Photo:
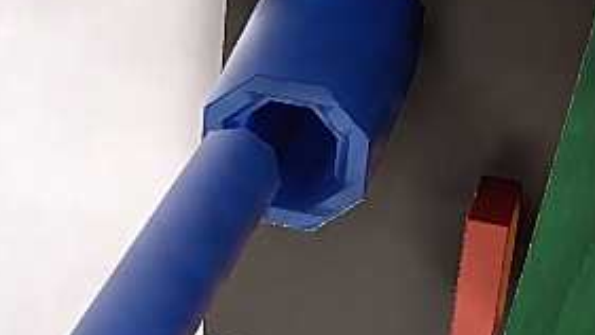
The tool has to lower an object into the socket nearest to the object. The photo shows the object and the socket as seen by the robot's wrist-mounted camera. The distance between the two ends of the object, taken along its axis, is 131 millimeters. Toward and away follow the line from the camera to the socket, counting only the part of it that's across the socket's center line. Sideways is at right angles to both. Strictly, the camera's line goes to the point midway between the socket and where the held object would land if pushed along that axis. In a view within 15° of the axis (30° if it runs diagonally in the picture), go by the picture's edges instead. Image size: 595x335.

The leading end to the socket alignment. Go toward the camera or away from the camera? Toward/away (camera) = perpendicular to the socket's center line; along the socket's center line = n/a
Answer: Away
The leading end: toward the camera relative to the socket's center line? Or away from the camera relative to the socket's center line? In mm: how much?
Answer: 2 mm toward
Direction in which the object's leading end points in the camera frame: [0.20, -0.41, 0.89]
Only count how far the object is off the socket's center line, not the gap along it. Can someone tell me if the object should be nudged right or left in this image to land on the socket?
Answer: It should be nudged right.
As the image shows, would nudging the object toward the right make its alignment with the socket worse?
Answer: No
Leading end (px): (241, 161)
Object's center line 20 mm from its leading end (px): (197, 231)
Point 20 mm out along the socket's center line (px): (237, 255)
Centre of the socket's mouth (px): (284, 154)
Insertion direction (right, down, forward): [0.24, -0.57, 0.79]
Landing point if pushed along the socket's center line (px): (259, 124)
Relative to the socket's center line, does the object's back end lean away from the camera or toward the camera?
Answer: Toward
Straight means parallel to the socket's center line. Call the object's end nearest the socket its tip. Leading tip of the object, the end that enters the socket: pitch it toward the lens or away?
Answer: Toward the lens
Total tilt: 11.2°
